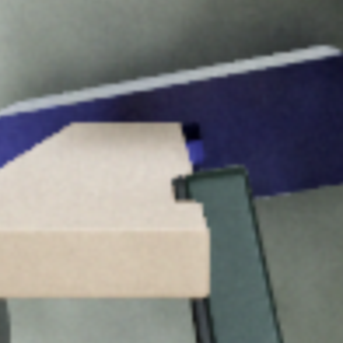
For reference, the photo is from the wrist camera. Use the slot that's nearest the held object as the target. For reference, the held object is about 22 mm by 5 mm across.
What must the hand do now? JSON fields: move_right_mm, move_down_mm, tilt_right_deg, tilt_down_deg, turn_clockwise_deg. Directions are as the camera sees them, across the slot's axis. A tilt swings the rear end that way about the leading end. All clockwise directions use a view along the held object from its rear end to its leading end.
{"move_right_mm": 2.8, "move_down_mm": 4.8, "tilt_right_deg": -3, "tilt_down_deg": 3, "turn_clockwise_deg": -10}
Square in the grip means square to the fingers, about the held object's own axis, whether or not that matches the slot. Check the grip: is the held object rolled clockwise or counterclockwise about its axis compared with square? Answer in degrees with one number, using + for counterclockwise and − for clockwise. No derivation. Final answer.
-8.7
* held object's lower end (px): (126, 134)
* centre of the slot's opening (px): (142, 152)
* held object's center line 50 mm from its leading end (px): (113, 157)
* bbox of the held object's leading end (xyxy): [72, 122, 180, 147]
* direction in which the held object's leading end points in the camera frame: [0.02, -0.01, 1.00]
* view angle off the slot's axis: 9.6 deg
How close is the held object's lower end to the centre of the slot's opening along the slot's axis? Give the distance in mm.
Unclear from nearly end-on: roughly 0 to 13 mm. A look from the side would help.
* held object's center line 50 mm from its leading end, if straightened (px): (94, 176)
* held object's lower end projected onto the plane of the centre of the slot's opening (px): (129, 129)
